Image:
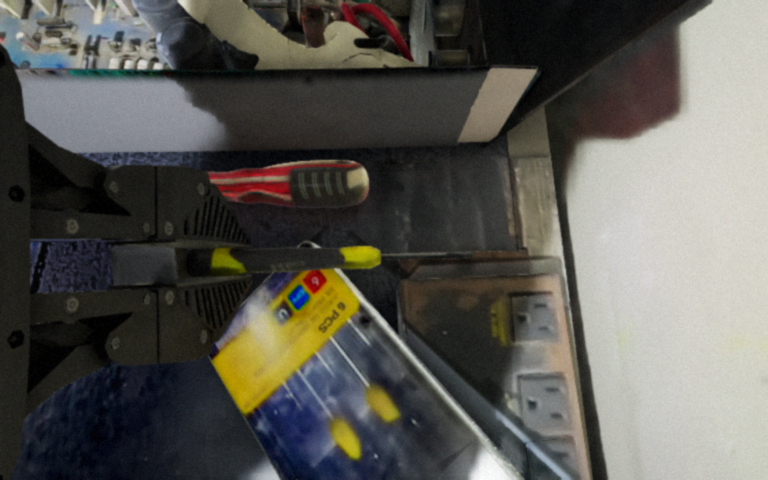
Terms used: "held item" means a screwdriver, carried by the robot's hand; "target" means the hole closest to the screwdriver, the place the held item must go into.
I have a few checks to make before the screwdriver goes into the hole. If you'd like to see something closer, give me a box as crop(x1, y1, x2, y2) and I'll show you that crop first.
crop(140, 160, 320, 340)
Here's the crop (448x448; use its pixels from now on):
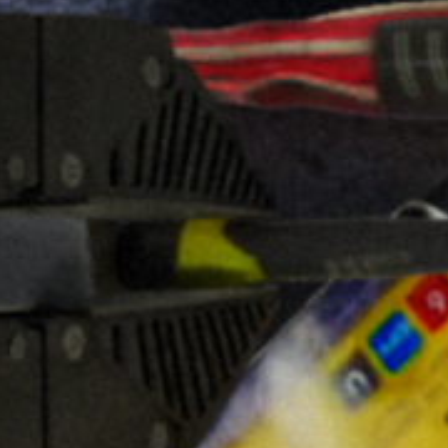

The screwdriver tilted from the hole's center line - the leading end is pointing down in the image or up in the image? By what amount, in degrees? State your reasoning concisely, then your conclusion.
Leading end at (128, 256)
50 mm back along its center line: (378, 249)
If it were straight, that would be at (378, 246)
The difference has a component of 2.8 px down in the image
At about 4.88 px/mm, that's 2.8 / 4.88 = 0.6 mm
Its tail end leans asin(0.6 / 50) = 1° that way, so its leading end points up in the image
Answer: up, 1 degree

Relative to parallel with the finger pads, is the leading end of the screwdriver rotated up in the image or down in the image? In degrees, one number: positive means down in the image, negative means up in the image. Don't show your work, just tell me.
-1

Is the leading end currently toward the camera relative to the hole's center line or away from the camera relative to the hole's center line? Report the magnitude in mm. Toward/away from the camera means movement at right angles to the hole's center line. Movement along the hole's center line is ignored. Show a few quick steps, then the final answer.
Leading end at (128, 256), hole at (131, 255)
Gap along the axis ≈ 0.6 mm
Pushed straight in, it lands at (125, 256)
Its miss has a component of 5.7 px toward the camera
Scale that way ≈ 2.14 px/mm
Offset = 5.7 / 2.14 = 2.7 mm
Answer: toward, 2.7 mm
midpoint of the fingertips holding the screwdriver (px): (211, 254)
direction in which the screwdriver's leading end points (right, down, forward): [-1.00, 0.03, -0.05]
